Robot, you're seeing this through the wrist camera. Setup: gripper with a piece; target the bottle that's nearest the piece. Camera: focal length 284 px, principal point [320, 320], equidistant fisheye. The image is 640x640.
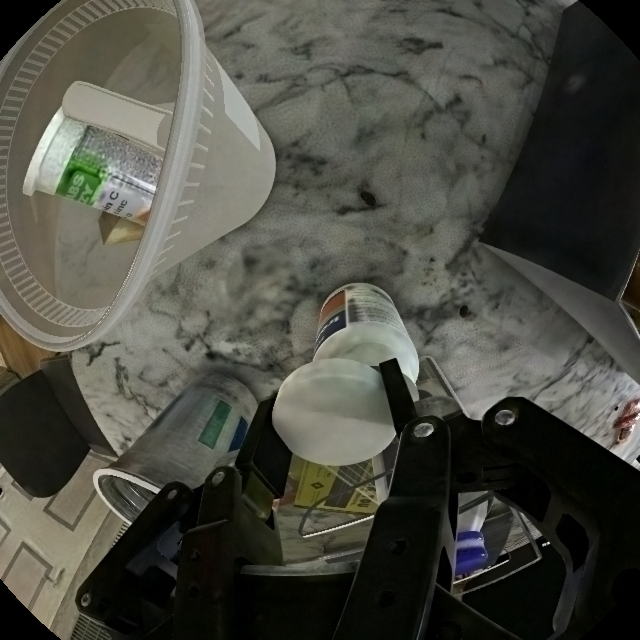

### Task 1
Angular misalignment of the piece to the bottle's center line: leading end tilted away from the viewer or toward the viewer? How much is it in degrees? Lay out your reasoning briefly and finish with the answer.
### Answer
If it were straight, the piece would be seen about 41° from end-on
It's seen about 40° from end-on
Its tail end leans 41 - 40 = 1° toward the viewer, so its leading end points away from the viewer
=> Away, 1°
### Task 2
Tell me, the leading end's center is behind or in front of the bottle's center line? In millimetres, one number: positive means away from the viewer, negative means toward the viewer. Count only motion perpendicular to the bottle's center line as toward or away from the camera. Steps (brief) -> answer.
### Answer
Leading end at [335, 408], bottle at [370, 407]
Gap along the axis ≈ 3.0 mm
Pushed straight on, it lands at [336, 403]
Its miss has a component of 6.2 px toward the viewer
Scale that way ≈ 1.86 px/mm
Offset = 6.2 / 1.86 = 3.3 mm
=> -3.3
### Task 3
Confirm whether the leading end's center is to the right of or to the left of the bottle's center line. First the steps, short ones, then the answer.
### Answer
Leading end at [335, 408], bottle at [370, 407]
Gap along the axis ≈ 3.0 mm
Pushed straight on, it lands at [336, 403]
Its miss has a component of 34.3 px to the left
Scale that way ≈ 2.49 px/mm
Offset = 34.3 / 2.49 = 13.8 mm
=> Left
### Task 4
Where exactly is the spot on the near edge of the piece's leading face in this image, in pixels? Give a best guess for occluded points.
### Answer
[330, 357]
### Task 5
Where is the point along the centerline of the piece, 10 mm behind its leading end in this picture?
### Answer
[335, 426]
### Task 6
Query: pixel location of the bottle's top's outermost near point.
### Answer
[369, 365]
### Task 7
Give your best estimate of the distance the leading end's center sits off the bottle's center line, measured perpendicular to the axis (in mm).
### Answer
14.2 mm
